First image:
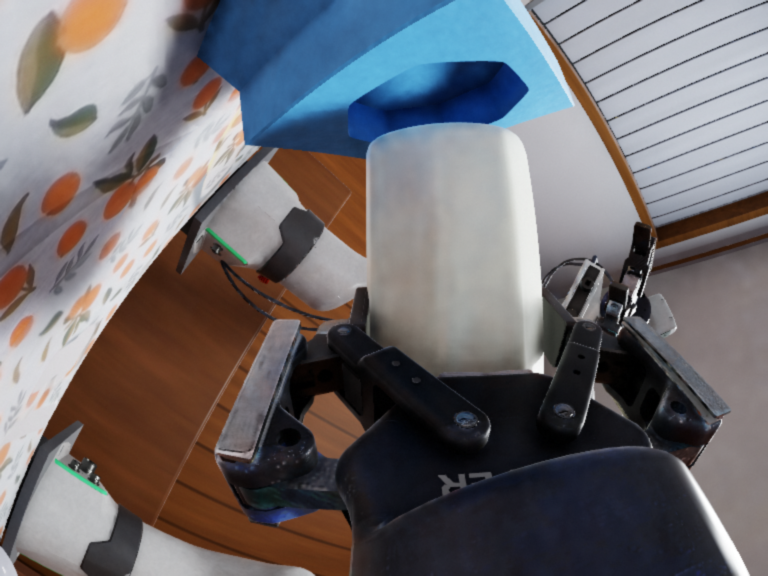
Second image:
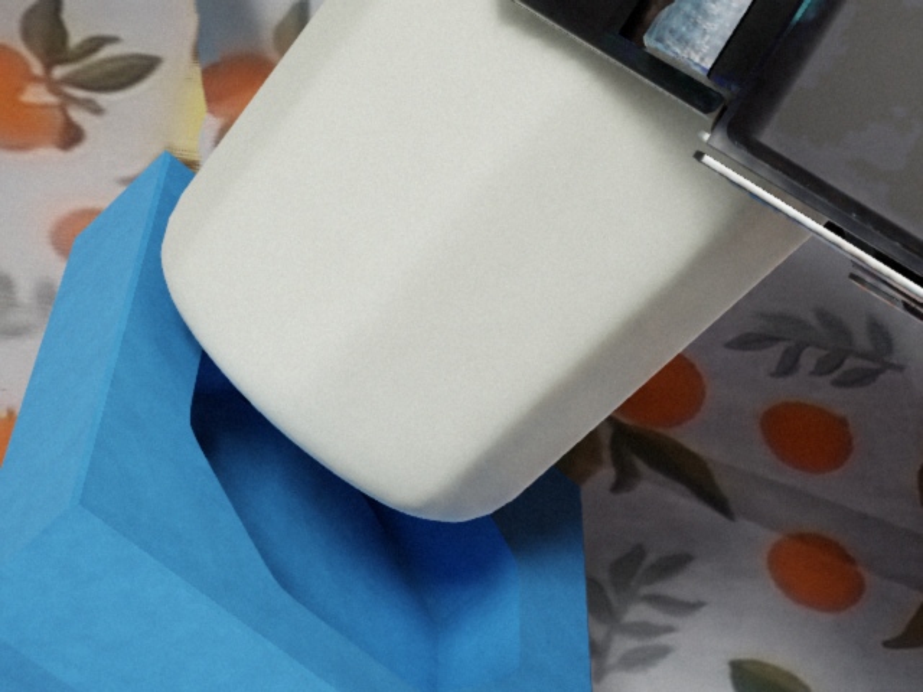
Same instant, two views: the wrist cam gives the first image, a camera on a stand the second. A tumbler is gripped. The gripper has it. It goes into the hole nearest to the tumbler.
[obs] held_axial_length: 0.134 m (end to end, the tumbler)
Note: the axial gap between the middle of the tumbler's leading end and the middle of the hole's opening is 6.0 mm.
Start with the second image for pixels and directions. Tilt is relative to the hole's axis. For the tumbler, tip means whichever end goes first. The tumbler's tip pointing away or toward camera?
toward
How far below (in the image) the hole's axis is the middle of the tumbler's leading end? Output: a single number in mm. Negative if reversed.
-19.0
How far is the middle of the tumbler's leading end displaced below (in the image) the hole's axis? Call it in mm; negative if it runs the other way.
-19.0
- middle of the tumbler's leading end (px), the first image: (442, 140)
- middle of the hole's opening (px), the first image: (437, 110)
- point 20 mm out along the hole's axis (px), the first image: (450, 157)
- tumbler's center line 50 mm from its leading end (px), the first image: (451, 254)
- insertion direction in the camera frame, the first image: [-0.21, -0.98, -0.04]
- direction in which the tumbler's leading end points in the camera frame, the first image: [-0.08, -0.98, -0.20]
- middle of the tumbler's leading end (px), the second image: (315, 380)
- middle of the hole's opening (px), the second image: (364, 498)
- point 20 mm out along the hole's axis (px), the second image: (453, 424)
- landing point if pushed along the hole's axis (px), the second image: (290, 403)
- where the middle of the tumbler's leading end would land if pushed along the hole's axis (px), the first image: (439, 127)
